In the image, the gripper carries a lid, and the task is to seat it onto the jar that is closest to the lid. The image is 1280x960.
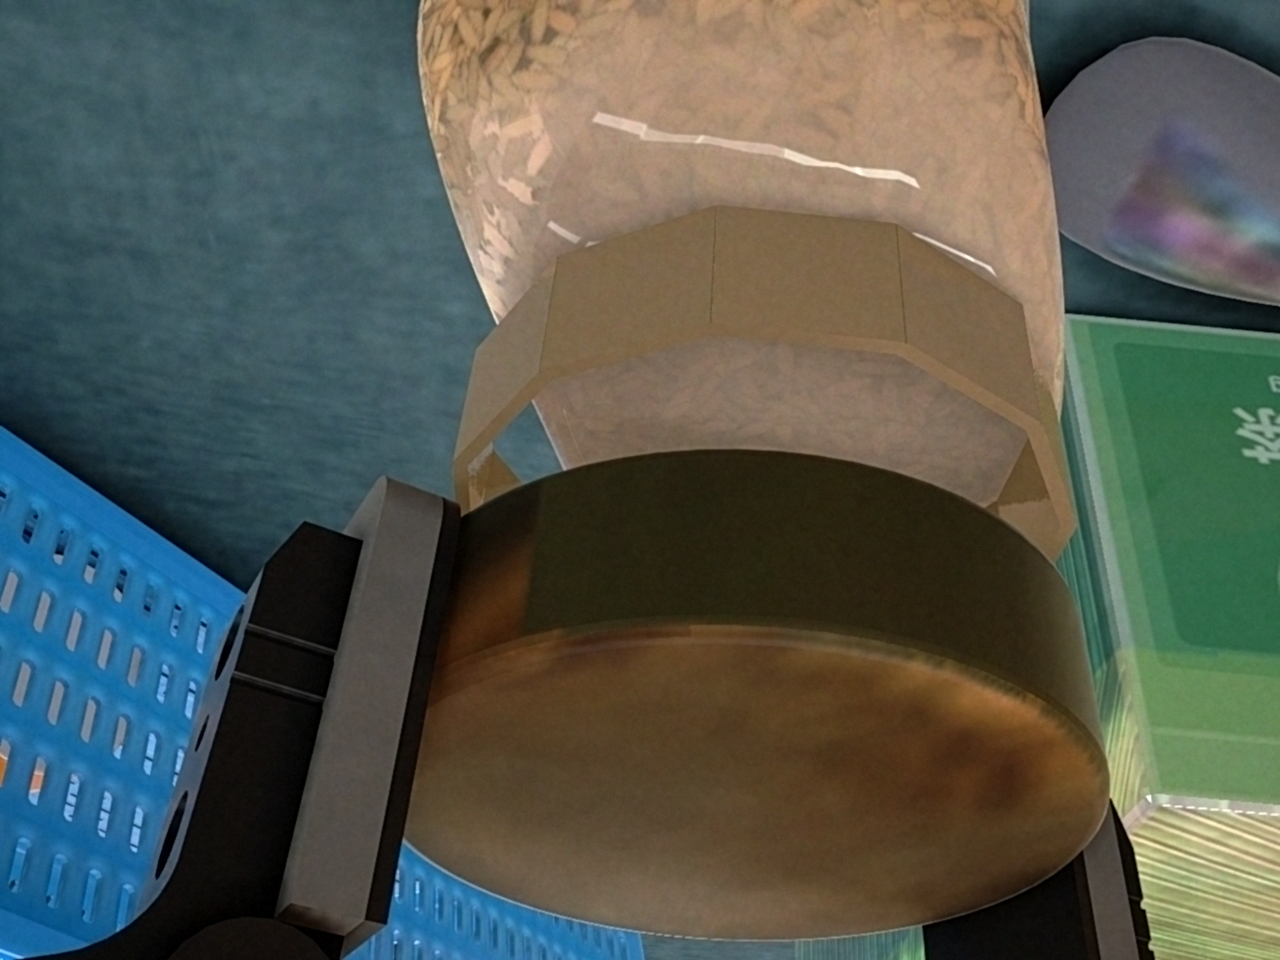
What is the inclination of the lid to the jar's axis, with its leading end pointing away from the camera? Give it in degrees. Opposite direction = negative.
0

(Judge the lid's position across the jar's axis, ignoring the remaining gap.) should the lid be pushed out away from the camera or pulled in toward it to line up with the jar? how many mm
pulled in toward the camera, 9 mm

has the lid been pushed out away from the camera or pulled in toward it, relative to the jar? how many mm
pushed out away from the camera, 9 mm
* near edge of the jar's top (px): [761, 323]
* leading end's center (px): [730, 654]

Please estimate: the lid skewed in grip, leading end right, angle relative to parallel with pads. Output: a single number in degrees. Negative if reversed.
0
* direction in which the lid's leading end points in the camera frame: [0.06, -0.79, 0.62]
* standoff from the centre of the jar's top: 7 mm
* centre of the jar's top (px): [753, 542]

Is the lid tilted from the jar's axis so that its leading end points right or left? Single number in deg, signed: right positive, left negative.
-1
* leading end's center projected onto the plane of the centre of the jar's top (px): [732, 594]
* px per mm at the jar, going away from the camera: 6.0
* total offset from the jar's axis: 10 mm
